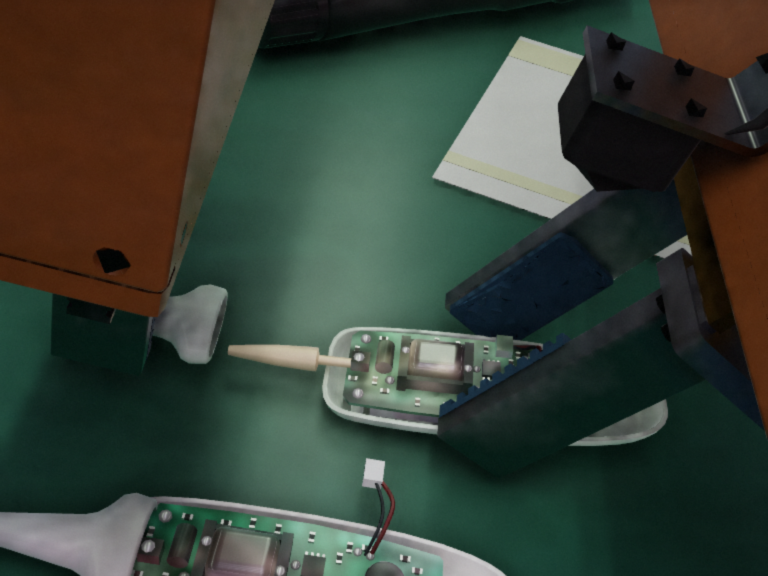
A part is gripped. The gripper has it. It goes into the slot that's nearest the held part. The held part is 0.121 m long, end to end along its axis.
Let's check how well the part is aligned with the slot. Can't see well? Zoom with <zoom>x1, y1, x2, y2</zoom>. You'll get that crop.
<zoom>160, 300, 340, 480</zoom>
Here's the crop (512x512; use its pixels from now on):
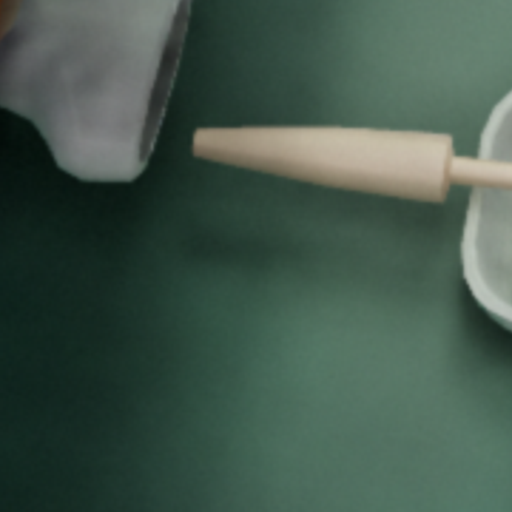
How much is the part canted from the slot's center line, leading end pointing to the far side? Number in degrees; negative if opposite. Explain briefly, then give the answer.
If it were straight, the part would be seen about 83° from end-on
It's seen about 79° from end-on
Its tail end leans 83 - 79 = 4° to the near side, so its leading end points to the far side
Answer: 4
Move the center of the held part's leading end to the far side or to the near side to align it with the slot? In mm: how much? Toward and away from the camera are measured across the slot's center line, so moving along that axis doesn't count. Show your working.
Leading end at [195, 142], slot at [164, 73]
Gap along the axis ≈ 4.4 mm
Pushed straight in, it lands at [150, 135]
Its miss has a component of 2.4 px to the near side
Scale that way ≈ 1.46 px/mm
Offset = 2.4 / 1.46 = 1.6 mm
Answer: far side, 1.6 mm
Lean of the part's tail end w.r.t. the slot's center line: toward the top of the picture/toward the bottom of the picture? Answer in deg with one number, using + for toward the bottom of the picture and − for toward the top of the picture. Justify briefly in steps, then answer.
Leading end at [195, 142]
30 mm back along its center line: [503, 175]
If it were straight, that would be at [501, 192]
The difference has a component of 17.0 px toward the top of the picture
At about 10.36 px/mm, that's 17.0 / 10.36 = 1.6 mm
Its tail end leans asin(1.6 / 30) = 3° that way, so its leading end points toward the bottom of the picture
Answer: -3
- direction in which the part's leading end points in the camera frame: [-0.99, -0.10, 0.03]
